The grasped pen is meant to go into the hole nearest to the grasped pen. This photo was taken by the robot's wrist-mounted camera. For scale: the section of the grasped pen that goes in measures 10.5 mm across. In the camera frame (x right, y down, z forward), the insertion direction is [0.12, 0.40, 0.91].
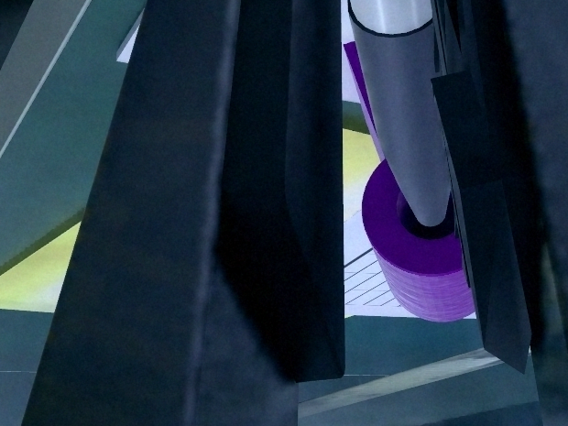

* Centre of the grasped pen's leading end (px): (430, 214)
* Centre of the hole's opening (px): (431, 205)
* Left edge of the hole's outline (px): (396, 211)
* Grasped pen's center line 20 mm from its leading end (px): (419, 143)
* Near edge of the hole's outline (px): (437, 239)
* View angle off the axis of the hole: 18 degrees
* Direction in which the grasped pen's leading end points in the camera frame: [0.14, 0.57, 0.81]
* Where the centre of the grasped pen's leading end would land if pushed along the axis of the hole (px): (435, 238)
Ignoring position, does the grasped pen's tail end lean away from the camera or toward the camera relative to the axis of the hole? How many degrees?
Away, 11 degrees
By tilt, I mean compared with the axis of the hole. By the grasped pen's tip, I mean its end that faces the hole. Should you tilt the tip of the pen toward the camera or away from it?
away
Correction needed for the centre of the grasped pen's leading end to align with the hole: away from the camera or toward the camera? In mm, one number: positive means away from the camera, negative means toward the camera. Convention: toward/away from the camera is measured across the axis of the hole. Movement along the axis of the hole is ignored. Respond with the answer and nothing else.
5.8
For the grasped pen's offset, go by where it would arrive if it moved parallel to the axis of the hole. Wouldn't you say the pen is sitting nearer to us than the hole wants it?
Yes
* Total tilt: 11 degrees
